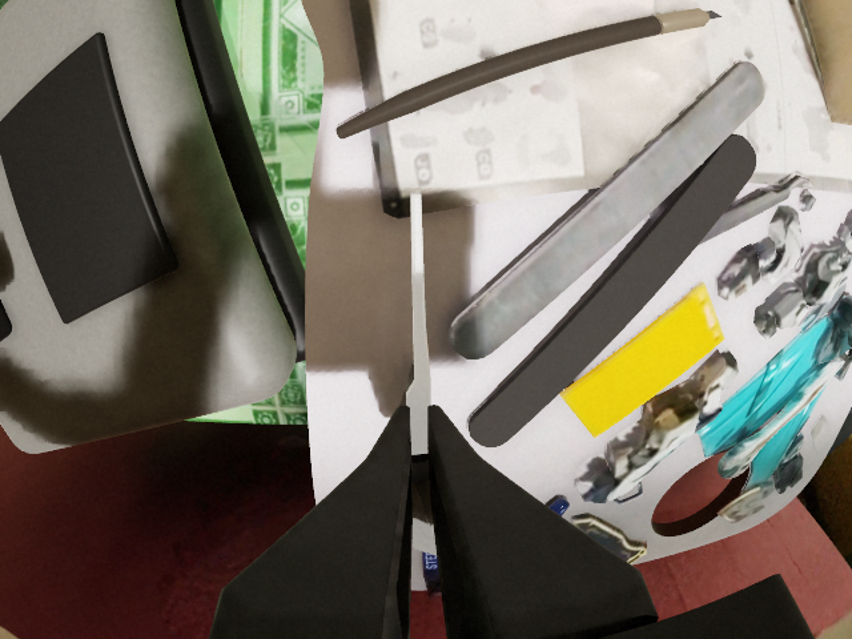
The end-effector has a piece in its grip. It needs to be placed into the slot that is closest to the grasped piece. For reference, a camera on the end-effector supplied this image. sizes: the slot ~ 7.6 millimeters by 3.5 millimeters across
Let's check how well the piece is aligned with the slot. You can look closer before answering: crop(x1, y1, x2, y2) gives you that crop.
crop(340, 360, 480, 500)
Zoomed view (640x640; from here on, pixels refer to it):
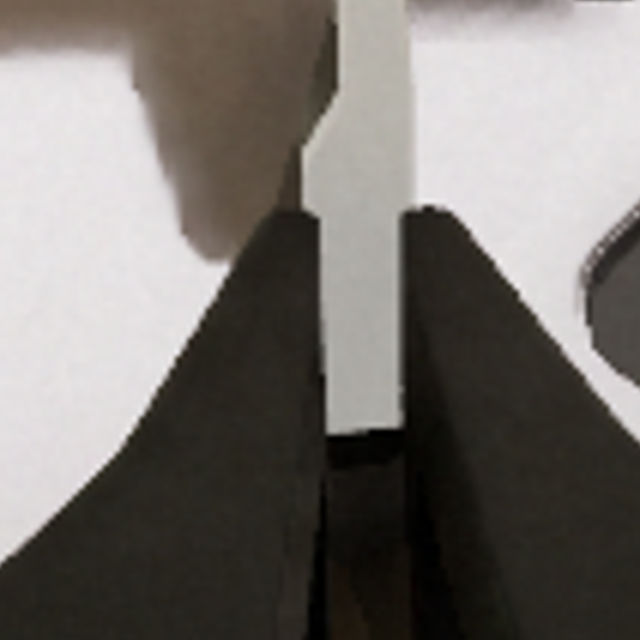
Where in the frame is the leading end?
x=364, y=424
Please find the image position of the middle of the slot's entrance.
x=344, y=451
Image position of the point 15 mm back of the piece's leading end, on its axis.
x=357, y=242
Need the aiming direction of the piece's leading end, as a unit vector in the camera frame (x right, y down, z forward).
[0.02, 0.89, 0.45]
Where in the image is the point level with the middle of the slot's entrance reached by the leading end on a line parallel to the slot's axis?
x=373, y=454
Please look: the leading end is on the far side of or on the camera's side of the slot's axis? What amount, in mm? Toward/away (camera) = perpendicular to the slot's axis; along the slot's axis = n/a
1.1 mm to the camera's side
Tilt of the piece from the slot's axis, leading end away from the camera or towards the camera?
away
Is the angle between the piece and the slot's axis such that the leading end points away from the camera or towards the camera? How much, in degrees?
5° away
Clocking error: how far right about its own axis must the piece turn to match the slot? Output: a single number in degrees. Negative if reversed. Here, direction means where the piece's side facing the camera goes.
-6
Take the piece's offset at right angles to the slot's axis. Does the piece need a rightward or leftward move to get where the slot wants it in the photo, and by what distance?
Leftward, 1.7 mm
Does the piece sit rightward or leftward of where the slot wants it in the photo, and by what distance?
Rightward, 1.7 mm
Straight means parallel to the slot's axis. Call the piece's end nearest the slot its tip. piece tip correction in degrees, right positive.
10
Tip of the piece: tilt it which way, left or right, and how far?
10° to the right
